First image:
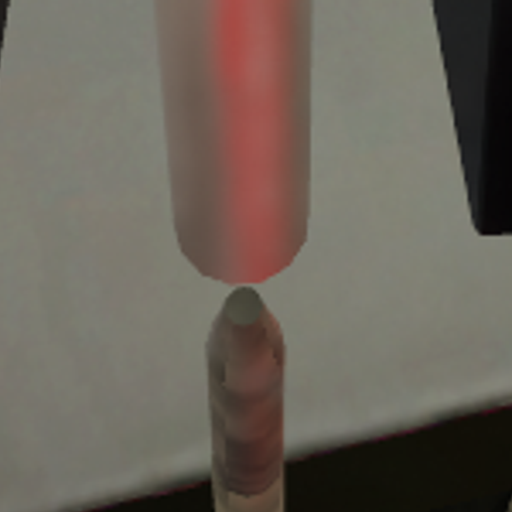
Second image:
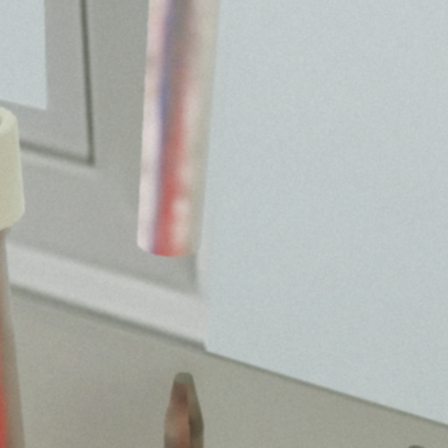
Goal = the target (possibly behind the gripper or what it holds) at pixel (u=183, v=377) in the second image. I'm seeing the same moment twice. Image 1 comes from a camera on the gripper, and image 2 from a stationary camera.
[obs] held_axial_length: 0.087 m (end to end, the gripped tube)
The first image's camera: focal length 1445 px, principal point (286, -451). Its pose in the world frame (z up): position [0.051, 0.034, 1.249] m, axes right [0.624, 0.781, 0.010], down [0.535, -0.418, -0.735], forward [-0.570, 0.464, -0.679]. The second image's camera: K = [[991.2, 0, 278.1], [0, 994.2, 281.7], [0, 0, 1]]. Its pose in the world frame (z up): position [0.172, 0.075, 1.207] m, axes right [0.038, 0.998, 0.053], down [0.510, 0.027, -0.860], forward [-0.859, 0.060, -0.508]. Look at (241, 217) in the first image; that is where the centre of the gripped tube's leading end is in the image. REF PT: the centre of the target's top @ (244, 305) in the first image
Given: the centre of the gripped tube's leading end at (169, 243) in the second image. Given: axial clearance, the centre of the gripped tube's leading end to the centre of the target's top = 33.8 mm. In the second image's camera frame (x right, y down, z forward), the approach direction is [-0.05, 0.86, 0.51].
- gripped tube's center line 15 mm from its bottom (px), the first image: (237, 121)
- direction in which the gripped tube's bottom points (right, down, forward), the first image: [0.00, 0.80, 0.60]
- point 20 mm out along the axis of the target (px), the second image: (184, 295)
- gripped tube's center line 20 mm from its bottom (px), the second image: (175, 141)
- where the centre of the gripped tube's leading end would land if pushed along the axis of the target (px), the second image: (169, 388)
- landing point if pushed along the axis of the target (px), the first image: (245, 352)
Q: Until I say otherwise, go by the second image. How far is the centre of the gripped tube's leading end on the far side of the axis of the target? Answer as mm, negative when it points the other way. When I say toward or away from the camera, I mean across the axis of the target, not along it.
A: -3.6
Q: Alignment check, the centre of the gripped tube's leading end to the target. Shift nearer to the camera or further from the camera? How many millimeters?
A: further, 3.6 mm
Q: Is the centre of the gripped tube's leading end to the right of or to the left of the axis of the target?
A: left
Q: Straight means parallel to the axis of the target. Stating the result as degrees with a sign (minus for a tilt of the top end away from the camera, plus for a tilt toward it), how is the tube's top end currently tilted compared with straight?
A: -5°
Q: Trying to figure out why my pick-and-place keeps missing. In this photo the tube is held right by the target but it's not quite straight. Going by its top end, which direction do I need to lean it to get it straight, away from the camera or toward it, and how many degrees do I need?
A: Toward the camera, 5°
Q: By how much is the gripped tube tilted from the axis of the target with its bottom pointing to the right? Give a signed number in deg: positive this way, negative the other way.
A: -3
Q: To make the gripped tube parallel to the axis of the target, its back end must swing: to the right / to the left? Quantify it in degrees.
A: left, 3 deg
